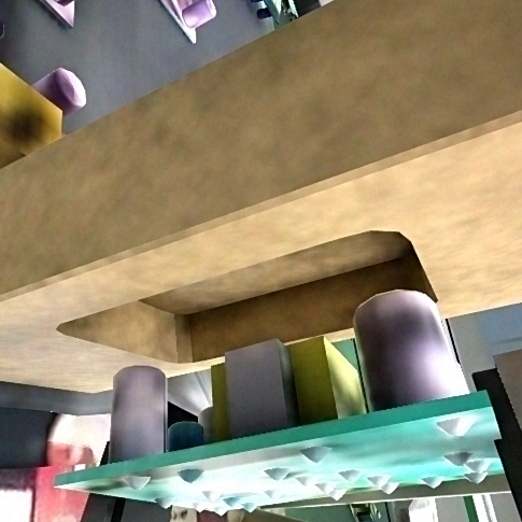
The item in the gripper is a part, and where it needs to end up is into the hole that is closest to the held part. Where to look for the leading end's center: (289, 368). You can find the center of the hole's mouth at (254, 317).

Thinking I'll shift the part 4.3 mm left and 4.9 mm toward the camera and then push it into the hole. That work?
Not yet. Tilt the part's rear end 10 deg away from the camera, pivoting on its leading end. Then make that move, and push it straight in.
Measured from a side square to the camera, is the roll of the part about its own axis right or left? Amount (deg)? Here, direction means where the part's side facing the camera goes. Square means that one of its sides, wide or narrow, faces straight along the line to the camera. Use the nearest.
left, 19 deg
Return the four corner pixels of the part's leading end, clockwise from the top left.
(100, 369), (428, 275), (460, 367), (212, 420)
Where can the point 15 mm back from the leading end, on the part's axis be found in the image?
(303, 467)
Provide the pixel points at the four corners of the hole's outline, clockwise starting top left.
(38, 328), (405, 218), (441, 308), (181, 365)
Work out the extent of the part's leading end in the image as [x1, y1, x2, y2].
[100, 275, 460, 420]
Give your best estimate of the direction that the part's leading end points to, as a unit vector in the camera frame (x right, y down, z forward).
[-0.06, -0.85, 0.53]
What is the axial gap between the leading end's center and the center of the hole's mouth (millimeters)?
7.6 mm
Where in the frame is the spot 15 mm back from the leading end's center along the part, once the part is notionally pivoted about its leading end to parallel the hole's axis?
(305, 469)
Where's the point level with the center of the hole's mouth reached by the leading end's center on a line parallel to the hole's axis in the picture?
(282, 322)
